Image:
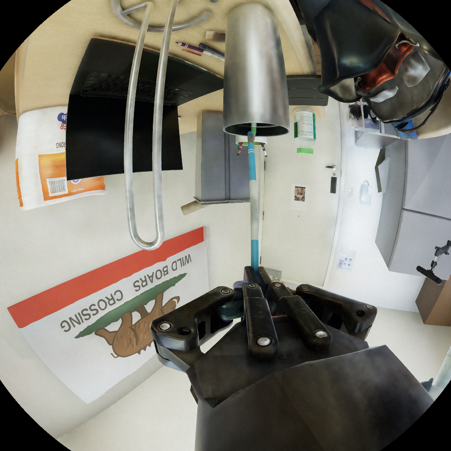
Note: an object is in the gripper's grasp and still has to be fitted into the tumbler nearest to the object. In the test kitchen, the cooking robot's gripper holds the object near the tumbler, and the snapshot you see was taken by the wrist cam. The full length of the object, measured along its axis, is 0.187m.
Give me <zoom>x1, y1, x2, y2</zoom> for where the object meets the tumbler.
<zoom>160, 60, 310, 210</zoom>
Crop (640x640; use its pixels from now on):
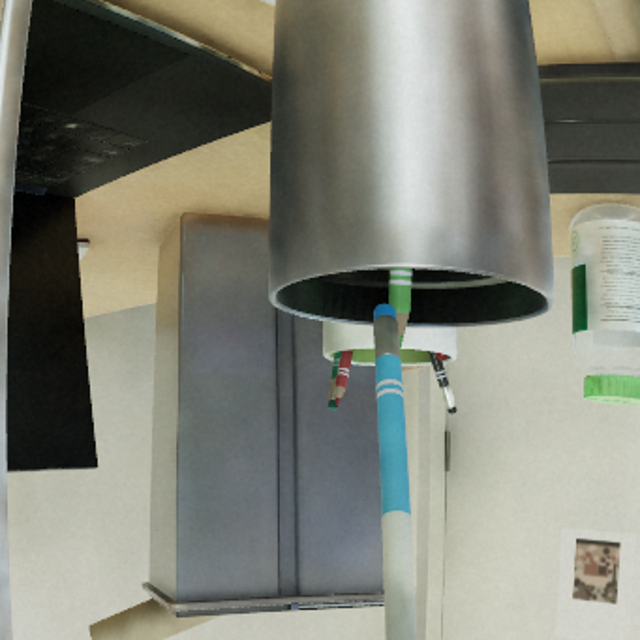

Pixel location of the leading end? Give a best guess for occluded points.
(384, 309)

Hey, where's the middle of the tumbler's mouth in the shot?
(411, 302)

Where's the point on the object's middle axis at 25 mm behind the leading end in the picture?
(388, 376)

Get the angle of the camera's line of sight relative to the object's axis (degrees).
46

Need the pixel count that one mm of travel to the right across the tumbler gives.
3.6

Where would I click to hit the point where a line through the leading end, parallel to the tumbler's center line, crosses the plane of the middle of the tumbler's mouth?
(384, 301)

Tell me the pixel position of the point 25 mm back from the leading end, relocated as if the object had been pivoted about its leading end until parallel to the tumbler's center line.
(384, 395)

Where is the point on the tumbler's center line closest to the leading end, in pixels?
(411, 309)

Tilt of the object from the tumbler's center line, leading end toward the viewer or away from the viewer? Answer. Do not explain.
away

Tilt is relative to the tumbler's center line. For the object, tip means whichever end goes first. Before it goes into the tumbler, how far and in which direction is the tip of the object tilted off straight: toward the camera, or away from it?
32° away from the camera

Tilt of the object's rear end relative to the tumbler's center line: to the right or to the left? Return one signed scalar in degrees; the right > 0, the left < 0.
3
